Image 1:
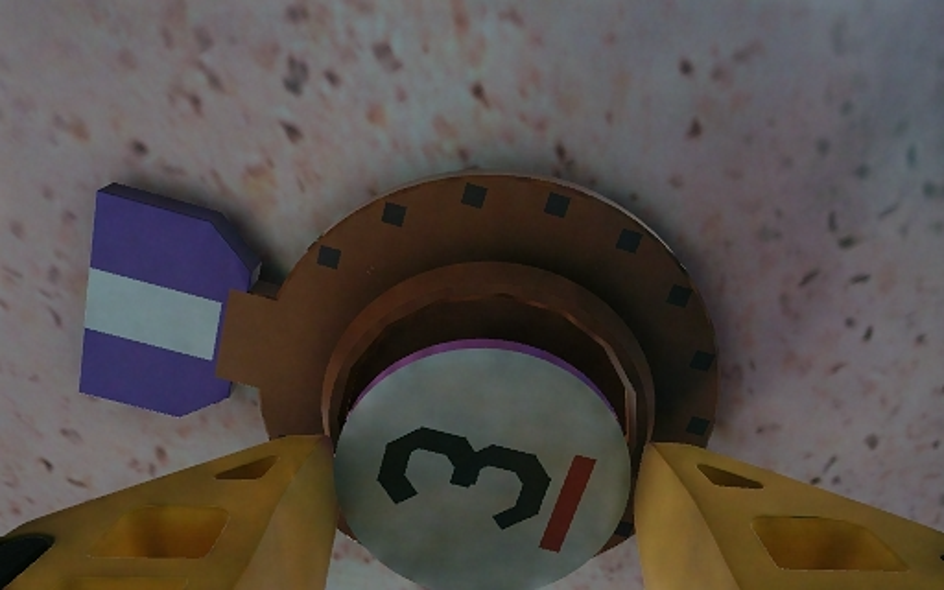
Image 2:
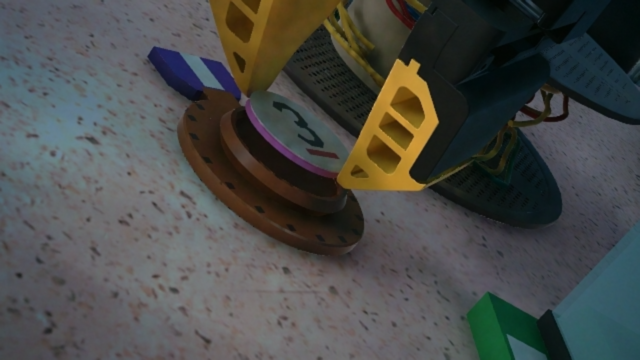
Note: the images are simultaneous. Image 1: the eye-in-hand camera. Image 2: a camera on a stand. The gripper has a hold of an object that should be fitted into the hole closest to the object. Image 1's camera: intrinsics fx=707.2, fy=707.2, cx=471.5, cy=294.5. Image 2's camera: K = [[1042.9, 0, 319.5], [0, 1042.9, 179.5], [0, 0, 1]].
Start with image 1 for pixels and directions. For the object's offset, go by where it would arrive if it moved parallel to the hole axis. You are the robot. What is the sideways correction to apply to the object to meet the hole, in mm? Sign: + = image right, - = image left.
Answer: +0.8 mm
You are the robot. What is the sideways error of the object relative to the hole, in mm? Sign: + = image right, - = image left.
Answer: -0.8 mm
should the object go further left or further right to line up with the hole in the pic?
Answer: further right
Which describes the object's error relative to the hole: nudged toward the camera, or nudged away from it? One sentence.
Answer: It's nudged away from the camera.
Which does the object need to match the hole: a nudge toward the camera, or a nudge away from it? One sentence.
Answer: It needs a nudge toward the camera.
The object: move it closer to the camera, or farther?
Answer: Closer
